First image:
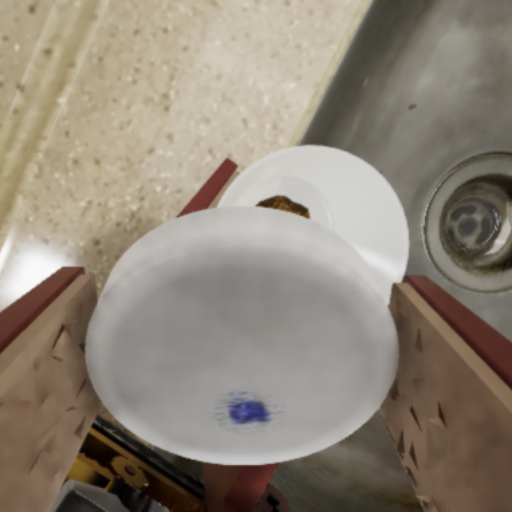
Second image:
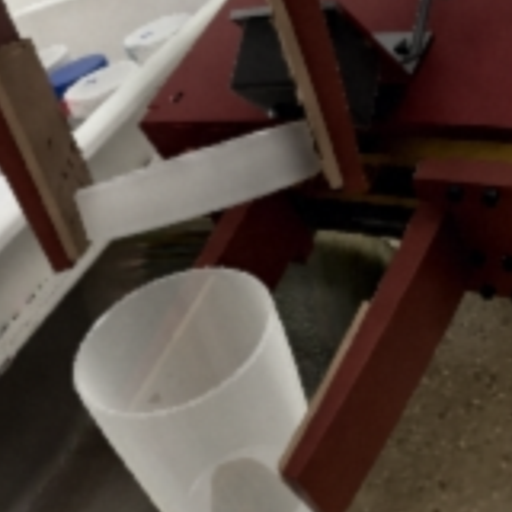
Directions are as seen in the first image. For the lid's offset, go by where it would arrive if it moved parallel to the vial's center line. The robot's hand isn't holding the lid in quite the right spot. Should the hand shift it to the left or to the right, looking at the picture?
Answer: It should shift it to the right.

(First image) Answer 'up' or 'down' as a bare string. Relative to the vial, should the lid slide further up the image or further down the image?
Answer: up

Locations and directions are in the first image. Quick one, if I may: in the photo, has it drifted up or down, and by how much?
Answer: Down, 10.7 mm

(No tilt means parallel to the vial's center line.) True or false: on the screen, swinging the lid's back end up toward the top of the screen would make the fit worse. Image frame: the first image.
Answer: False
